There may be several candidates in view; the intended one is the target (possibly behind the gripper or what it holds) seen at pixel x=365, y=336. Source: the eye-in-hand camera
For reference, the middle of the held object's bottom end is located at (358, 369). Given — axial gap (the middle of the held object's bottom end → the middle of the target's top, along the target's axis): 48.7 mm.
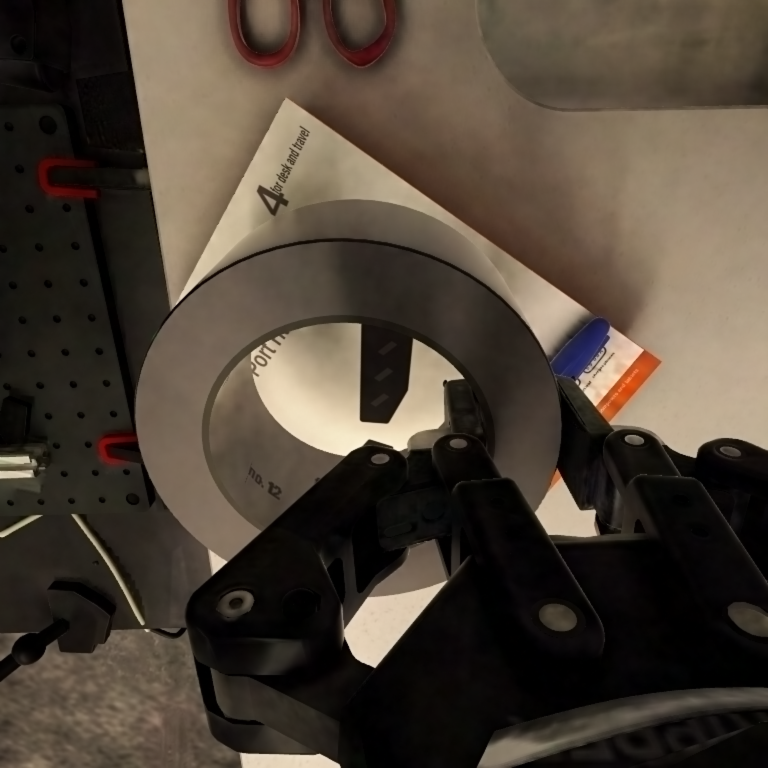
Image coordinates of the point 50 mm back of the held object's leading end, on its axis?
(348, 451)

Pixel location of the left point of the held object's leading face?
(193, 352)

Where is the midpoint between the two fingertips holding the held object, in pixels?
(507, 409)

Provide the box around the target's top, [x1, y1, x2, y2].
[144, 94, 593, 519]

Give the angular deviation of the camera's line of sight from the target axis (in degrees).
16°

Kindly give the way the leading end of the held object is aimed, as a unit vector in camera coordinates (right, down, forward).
[0.02, -0.48, 0.88]

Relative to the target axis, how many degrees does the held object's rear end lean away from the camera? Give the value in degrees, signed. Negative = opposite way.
+8

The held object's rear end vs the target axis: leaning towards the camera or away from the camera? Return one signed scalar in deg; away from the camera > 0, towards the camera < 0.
+8

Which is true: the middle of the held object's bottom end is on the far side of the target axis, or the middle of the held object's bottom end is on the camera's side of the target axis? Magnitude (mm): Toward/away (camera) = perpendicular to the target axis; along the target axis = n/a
Camera's side, 1 mm

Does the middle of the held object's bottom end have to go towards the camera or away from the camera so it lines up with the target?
Away

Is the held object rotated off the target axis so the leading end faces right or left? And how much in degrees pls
Right, 1°

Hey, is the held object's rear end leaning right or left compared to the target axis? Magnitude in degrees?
Left, 1°

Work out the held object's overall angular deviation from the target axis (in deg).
8°
